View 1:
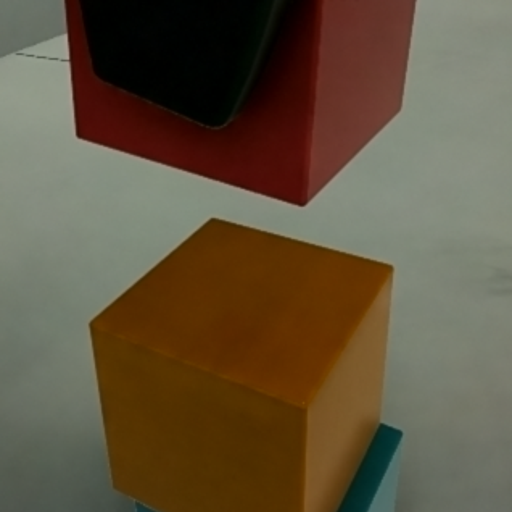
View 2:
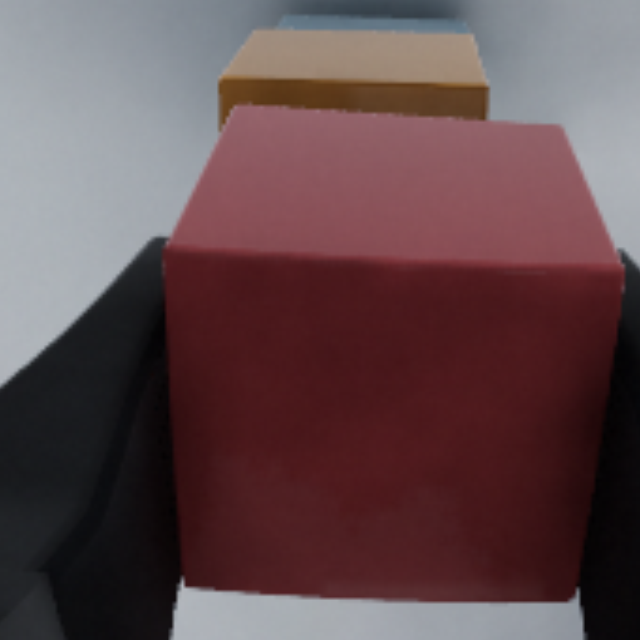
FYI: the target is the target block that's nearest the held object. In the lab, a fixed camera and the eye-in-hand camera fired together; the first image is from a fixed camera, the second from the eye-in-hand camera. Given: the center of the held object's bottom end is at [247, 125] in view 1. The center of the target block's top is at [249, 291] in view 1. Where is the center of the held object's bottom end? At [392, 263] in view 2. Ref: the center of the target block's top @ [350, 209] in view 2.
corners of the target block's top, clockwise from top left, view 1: [84, 322], [211, 214], [396, 264], [306, 407]
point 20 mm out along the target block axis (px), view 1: [247, 190]
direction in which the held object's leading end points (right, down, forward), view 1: [-0.03, 0.89, 0.46]
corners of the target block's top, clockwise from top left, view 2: [216, 75], [491, 83], [478, 332], [221, 323]
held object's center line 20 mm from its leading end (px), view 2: [390, 343]
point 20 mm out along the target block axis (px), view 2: [343, 261]
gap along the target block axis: 28 mm
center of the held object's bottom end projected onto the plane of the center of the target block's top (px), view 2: [394, 189]
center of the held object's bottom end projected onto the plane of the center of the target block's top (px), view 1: [249, 267]
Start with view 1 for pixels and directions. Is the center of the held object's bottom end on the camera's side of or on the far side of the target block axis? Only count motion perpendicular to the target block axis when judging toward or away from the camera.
far side
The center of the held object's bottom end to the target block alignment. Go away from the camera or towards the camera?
towards
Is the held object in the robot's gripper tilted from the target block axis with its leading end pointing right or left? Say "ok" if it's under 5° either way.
ok
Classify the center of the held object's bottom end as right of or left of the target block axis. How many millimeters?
0 mm
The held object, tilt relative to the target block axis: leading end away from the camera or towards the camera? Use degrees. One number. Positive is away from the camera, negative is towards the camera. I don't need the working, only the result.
1.4
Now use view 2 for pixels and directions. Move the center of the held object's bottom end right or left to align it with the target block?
left
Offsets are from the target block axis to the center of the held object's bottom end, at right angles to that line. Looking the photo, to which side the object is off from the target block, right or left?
Right
